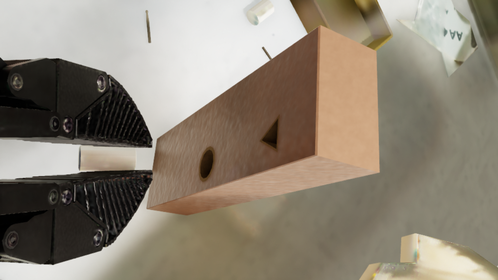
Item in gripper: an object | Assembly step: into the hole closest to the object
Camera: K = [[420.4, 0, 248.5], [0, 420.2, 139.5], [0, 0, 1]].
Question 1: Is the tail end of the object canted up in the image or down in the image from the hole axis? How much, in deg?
down, 12°
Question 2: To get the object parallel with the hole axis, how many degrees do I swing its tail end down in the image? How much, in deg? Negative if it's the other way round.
-12
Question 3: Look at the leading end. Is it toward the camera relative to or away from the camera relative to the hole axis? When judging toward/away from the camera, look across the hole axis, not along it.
away
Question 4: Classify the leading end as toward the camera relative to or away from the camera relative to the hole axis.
away
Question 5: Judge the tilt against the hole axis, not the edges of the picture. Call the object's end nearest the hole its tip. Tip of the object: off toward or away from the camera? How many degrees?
Toward, 4°
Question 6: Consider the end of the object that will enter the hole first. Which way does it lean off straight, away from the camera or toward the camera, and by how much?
Toward the camera, 4°
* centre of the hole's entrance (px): [206, 163]
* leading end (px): [134, 158]
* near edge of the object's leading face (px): [136, 159]
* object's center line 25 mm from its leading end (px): [79, 158]
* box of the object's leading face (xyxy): [132, 146, 136, 171]
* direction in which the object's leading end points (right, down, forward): [0.91, 0.03, 0.42]
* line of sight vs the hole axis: 66°
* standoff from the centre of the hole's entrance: 32 mm
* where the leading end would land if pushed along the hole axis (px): [195, 171]
